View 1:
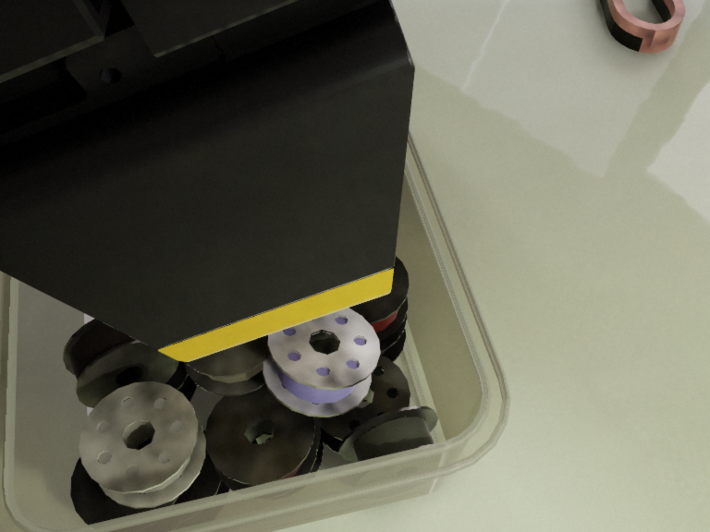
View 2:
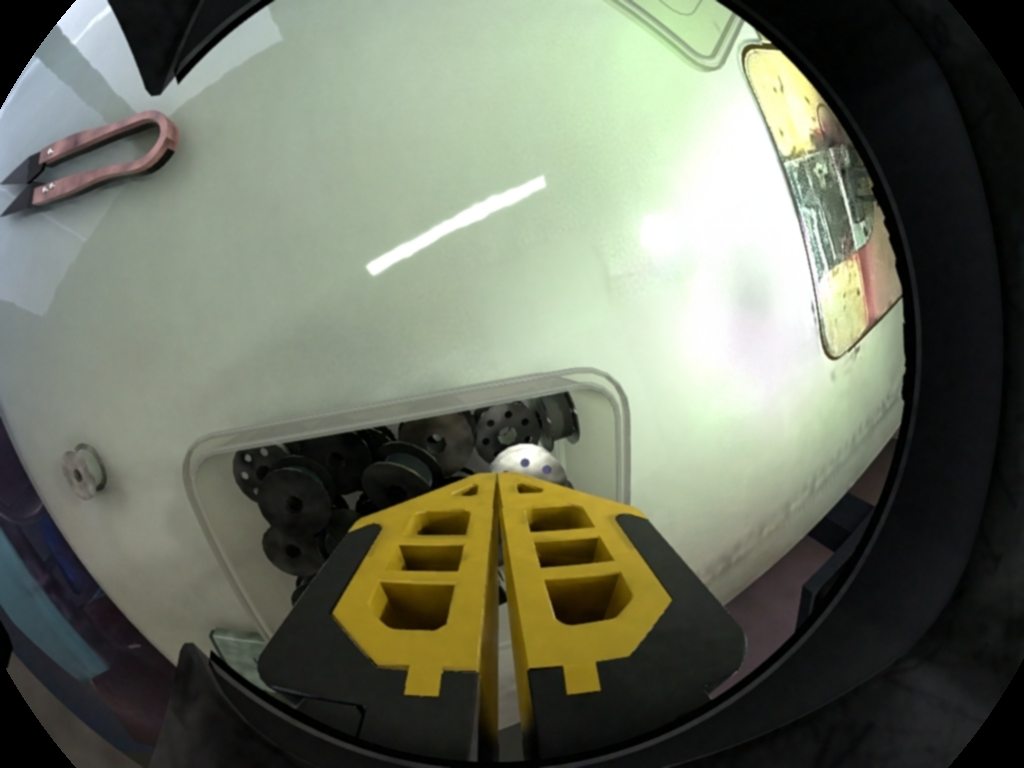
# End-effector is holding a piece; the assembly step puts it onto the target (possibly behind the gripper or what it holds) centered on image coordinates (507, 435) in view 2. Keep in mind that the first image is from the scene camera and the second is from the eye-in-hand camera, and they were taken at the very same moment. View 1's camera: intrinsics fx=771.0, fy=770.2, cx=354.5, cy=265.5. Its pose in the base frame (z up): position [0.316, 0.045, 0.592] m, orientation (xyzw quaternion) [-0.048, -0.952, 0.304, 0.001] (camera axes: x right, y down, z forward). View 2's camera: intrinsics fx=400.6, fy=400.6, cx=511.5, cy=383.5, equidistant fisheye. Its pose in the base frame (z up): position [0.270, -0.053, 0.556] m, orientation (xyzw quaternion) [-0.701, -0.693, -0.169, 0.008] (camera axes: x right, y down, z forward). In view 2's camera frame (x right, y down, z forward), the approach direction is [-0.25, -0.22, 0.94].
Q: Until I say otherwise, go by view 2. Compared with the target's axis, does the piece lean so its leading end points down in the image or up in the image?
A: down

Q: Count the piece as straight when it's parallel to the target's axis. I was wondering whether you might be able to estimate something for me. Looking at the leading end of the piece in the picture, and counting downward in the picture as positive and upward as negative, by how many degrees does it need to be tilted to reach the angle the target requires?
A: -14°

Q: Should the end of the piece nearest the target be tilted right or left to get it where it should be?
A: left

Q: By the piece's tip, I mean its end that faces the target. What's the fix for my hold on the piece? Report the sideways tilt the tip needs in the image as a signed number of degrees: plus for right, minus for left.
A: -10°

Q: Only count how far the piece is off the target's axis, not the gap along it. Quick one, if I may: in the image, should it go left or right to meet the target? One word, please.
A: left

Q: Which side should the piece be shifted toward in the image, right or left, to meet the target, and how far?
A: Left, 1.3 mm

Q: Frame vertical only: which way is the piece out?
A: Toward the bottom

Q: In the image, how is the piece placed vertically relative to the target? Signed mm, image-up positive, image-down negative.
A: -8.1 mm
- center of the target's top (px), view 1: (360, 394)
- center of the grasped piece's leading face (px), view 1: (317, 371)
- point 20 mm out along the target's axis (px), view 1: (357, 347)
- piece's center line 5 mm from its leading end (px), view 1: (321, 355)
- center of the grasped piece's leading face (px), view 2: (524, 480)
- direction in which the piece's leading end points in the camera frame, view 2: [-0.07, 0.00, 1.00]
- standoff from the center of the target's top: 14.7 mm
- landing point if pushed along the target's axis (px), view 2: (511, 459)
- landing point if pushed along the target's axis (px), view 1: (322, 405)

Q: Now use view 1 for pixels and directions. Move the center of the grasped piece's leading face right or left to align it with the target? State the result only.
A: right

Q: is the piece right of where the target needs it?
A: no
